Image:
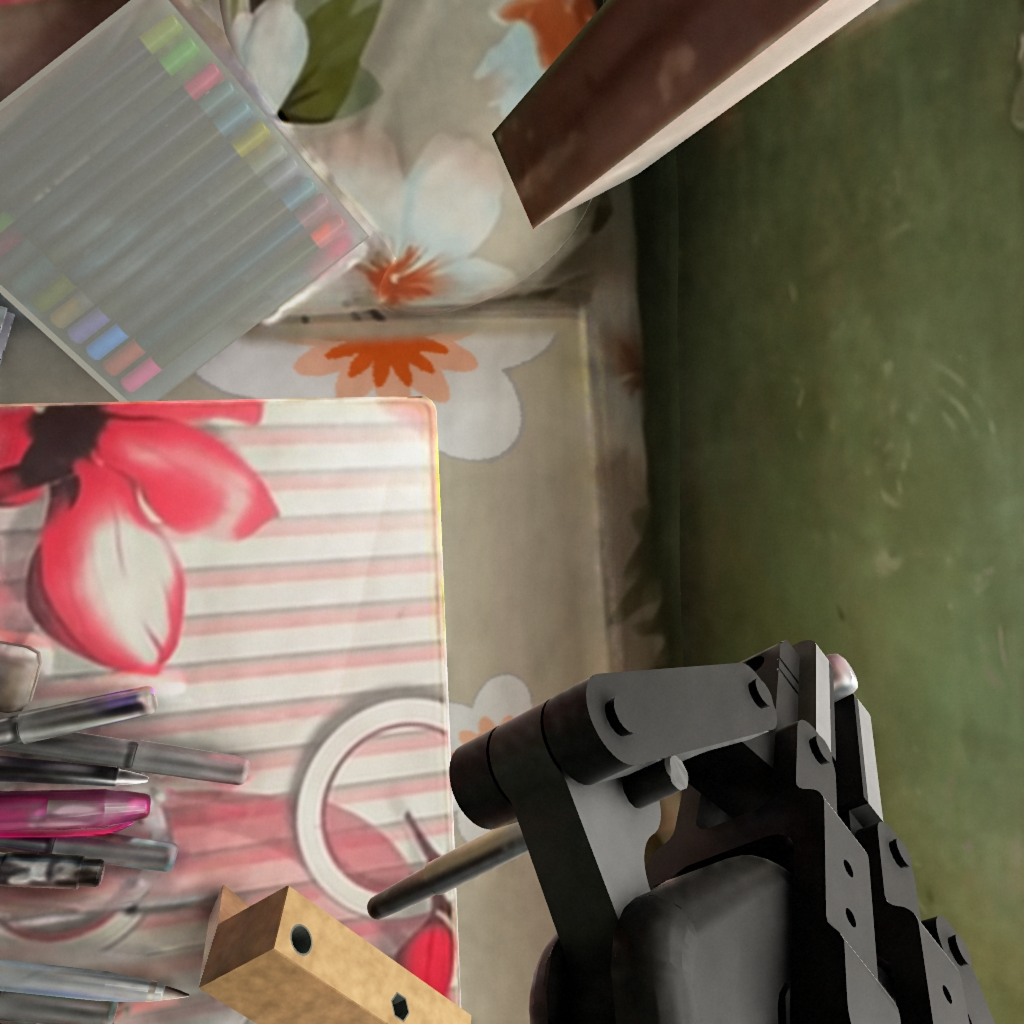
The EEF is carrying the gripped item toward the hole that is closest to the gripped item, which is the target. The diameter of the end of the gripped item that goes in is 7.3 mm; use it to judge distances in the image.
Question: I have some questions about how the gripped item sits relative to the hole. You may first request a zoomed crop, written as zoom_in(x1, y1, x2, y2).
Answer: zoom_in(260, 820, 450, 1010)
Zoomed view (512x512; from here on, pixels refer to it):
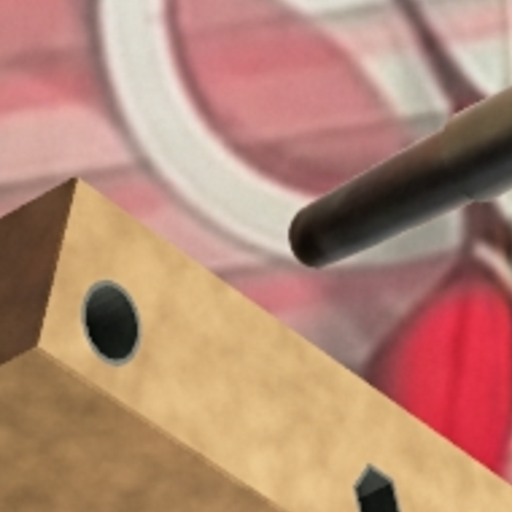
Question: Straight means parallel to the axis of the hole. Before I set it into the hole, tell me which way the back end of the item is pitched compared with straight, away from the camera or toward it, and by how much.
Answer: Toward the camera by 7°
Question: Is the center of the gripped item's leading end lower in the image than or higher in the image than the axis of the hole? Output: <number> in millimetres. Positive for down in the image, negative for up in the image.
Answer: 2
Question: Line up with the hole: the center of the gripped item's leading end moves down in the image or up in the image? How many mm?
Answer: 2 mm up
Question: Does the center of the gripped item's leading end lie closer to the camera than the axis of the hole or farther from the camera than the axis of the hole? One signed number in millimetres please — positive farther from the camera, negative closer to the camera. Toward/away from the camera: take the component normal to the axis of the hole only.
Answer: 3
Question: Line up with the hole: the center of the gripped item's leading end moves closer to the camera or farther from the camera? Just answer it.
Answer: Closer
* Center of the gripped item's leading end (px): (305, 241)
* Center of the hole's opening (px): (111, 322)
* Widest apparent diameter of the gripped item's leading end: 64 px
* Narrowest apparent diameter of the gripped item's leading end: 43 px
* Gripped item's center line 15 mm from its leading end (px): (400, 193)
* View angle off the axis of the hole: 49°
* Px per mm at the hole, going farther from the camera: 6.4
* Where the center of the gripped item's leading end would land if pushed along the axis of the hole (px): (132, 332)
